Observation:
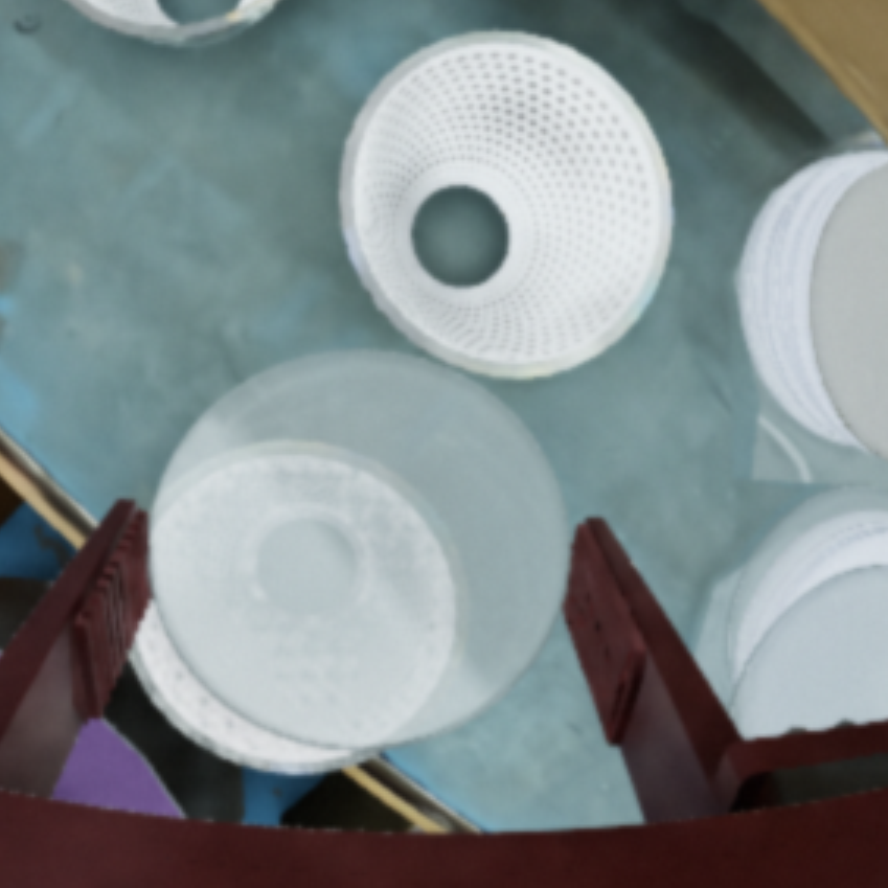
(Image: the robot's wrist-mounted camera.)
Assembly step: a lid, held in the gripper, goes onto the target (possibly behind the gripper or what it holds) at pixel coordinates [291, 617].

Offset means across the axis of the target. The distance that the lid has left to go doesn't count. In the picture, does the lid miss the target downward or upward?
It misses upward in the picture.
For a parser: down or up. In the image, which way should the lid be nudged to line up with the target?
down
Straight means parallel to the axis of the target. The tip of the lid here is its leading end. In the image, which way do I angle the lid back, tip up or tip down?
Tip down
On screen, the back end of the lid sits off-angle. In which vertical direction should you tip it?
Up
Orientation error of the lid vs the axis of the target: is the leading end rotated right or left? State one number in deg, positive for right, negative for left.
0.0
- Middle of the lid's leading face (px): (358, 562)
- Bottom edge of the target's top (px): (293, 775)
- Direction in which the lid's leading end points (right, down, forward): [0.04, -0.06, 1.00]
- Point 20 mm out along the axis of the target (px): (282, 645)
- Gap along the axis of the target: 10.8 mm
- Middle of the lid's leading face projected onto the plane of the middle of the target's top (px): (358, 551)
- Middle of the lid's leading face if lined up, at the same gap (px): (286, 631)
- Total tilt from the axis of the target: 5.1°
